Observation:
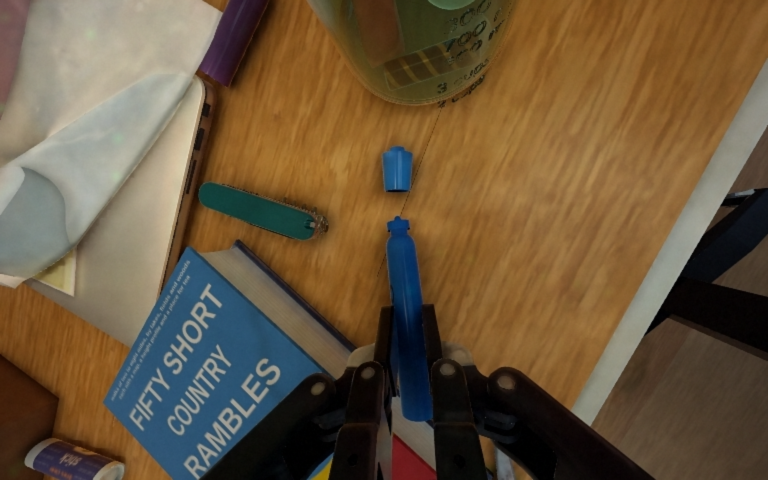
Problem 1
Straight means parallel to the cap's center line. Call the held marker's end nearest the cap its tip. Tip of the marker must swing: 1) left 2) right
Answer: 2
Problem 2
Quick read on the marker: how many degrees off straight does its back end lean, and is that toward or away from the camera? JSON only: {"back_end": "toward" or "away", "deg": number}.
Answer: {"back_end": "toward", "deg": 10.8}
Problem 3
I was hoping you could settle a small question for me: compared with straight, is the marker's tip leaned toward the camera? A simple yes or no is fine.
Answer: No
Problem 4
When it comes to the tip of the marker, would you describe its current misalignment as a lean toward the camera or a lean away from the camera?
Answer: Away
